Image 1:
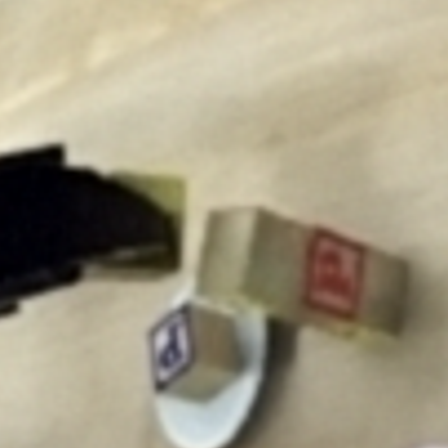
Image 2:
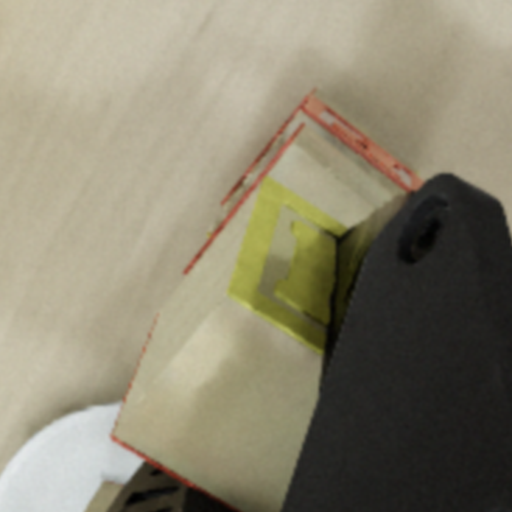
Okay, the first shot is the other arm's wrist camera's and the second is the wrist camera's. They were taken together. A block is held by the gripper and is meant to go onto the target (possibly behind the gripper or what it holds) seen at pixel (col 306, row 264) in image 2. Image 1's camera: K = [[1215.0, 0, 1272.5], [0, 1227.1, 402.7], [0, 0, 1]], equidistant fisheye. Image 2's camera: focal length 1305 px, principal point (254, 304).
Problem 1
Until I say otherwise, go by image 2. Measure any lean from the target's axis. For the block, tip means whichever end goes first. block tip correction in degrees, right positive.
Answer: -4
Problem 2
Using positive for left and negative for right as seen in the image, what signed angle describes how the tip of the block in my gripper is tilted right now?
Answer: -4°
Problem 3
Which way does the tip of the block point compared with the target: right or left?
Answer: Right
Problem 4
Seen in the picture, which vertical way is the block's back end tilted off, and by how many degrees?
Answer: Down, 21°
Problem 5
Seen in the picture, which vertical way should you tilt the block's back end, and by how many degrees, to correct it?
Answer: Up, 21°
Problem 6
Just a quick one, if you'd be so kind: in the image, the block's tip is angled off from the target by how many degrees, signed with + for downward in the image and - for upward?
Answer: -21°
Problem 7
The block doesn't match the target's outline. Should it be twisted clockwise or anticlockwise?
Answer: clockwise
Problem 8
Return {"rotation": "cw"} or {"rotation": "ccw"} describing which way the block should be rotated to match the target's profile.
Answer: {"rotation": "cw"}
